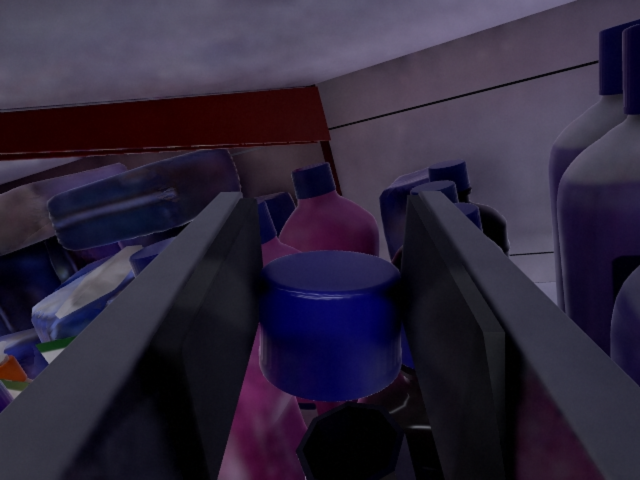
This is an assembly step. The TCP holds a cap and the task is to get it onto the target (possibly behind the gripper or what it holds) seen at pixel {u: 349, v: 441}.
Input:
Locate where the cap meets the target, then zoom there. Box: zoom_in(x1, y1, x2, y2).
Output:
zoom_in(160, 150, 490, 480)
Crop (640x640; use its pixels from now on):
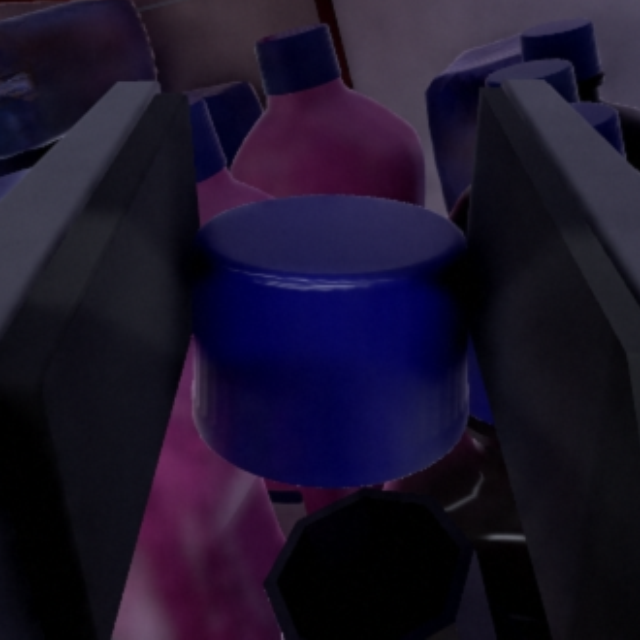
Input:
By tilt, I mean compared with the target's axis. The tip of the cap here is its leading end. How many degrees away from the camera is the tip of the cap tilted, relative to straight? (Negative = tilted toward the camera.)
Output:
-2°
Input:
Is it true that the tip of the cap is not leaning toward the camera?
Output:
No
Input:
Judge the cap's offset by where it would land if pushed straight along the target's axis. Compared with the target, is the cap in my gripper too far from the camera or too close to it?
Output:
It's too far from the camera.
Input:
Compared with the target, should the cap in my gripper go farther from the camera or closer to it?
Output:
It should go closer to the camera.
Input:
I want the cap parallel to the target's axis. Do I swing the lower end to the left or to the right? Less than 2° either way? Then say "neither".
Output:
right
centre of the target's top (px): x=367, y=564
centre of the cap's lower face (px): x=329, y=400
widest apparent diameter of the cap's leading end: 275 px
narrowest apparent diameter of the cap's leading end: 151 px
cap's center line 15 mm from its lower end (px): x=329, y=266
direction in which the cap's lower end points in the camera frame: [0.01, 0.97, 0.24]
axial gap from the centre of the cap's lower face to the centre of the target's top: 1.8 cm
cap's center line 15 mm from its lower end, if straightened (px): x=292, y=275
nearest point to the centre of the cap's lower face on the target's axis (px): x=325, y=425
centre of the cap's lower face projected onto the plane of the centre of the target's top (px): x=369, y=535
